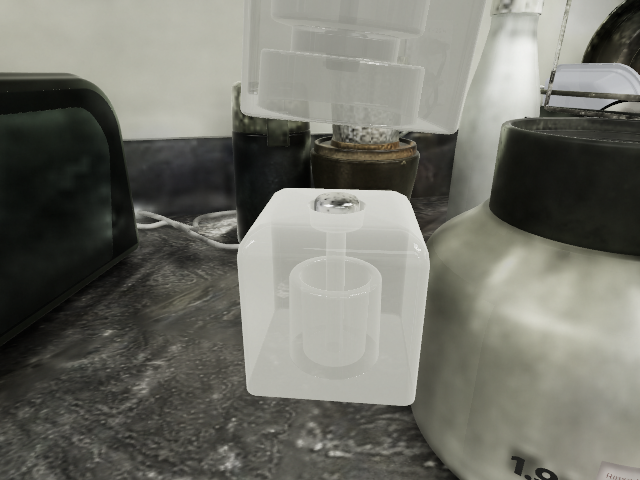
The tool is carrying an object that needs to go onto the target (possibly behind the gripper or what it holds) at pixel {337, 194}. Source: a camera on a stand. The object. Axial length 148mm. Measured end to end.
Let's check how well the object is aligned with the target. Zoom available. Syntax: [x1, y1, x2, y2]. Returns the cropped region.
[170, 0, 500, 330]
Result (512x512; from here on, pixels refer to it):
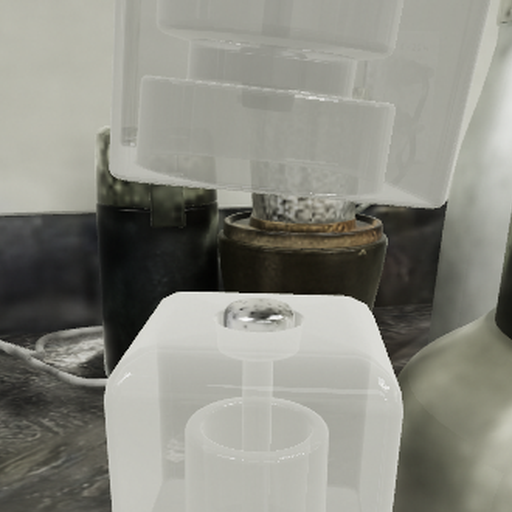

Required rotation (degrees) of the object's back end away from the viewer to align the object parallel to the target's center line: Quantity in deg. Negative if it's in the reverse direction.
+1.2

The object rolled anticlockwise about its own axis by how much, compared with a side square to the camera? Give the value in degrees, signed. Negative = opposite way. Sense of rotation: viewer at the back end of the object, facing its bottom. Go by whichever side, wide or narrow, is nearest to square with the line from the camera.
+9.9

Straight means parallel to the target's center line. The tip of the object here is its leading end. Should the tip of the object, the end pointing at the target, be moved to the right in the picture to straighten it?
Yes

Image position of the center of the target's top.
(259, 301)

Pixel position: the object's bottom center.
(259, 173)

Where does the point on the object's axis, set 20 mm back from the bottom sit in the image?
(274, 39)

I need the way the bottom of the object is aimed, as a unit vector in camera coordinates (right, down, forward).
[-0.11, 0.91, 0.40]

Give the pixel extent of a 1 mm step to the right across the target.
5.6

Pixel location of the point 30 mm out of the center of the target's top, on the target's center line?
(262, 123)

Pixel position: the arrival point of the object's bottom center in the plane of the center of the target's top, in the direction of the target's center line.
(256, 303)
